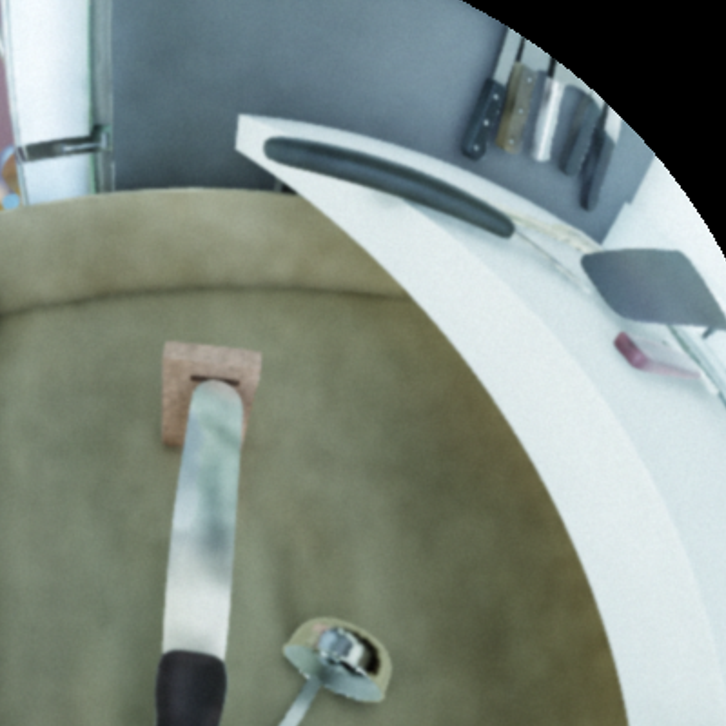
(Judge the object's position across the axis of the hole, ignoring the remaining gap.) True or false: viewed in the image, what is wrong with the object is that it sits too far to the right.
True
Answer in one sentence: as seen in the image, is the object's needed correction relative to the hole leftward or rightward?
Its needed correction is leftward.
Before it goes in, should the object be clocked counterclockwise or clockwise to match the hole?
counterclockwise
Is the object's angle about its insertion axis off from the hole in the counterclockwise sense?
No.
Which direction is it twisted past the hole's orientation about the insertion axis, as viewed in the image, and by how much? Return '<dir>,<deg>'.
clockwise,10
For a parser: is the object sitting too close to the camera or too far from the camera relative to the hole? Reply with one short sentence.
It is too close to the camera.
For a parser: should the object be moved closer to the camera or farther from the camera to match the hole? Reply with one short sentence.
It should be moved farther from the camera.
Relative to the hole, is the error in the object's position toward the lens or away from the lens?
Toward the lens
